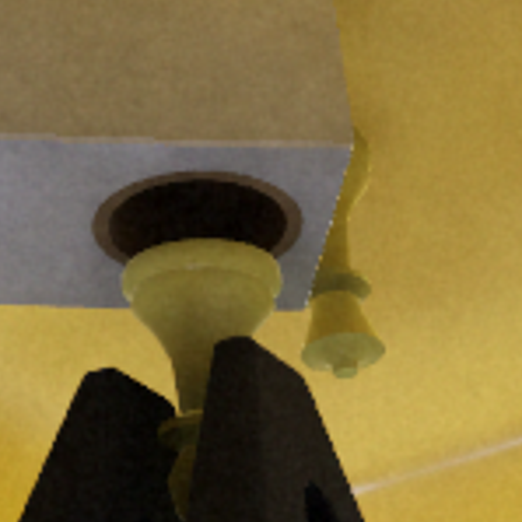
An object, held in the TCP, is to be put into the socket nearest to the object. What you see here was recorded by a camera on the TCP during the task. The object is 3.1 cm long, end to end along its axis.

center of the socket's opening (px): (197, 228)
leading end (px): (201, 272)
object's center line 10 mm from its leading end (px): (205, 357)
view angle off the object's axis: 64°
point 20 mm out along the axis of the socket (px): (205, 395)
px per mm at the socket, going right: 9.5
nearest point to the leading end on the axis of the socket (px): (198, 250)
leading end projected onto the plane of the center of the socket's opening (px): (200, 250)
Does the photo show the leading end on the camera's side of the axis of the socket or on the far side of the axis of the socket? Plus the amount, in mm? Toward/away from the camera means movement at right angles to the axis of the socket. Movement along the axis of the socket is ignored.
far side, 4 mm
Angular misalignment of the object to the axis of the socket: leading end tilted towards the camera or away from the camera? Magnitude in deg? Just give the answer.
towards, 5°
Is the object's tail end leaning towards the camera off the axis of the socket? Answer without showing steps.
no
